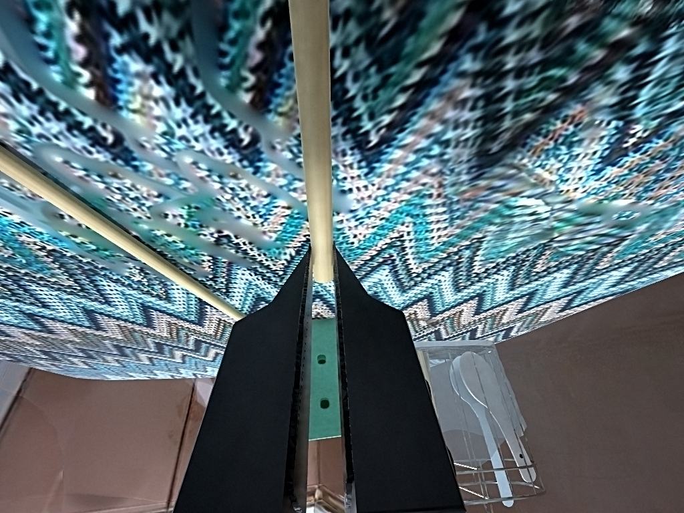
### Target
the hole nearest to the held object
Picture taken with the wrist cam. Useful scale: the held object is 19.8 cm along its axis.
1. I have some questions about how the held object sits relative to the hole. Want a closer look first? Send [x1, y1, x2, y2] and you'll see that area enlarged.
[200, 170, 500, 470]
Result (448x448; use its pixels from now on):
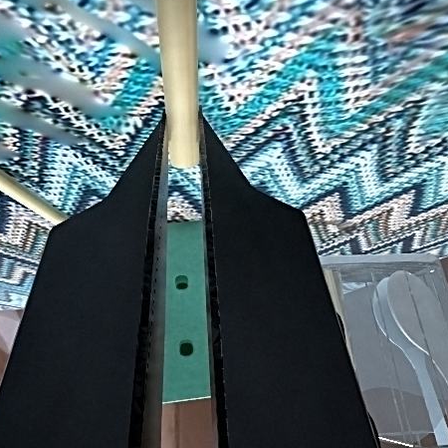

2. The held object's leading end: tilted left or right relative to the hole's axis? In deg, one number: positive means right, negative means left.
2

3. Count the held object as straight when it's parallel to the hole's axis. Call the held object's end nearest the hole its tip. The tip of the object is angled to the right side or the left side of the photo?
It is angled to the right side.

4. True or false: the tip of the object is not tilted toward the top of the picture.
True

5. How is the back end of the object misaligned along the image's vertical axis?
Tilted up

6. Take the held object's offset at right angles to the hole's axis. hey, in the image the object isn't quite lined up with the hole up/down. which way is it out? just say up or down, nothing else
down
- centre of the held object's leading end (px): (184, 160)
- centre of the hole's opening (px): (181, 282)
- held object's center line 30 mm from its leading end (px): (178, 32)
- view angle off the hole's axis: 11°
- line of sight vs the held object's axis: 44°

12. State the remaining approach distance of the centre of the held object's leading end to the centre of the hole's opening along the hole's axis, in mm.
Unclear when looking along the axis: probably 148 to 173 mm. A side view would settle it.
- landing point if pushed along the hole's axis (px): (188, 294)
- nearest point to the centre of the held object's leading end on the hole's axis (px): (168, 134)
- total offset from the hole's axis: 7 mm
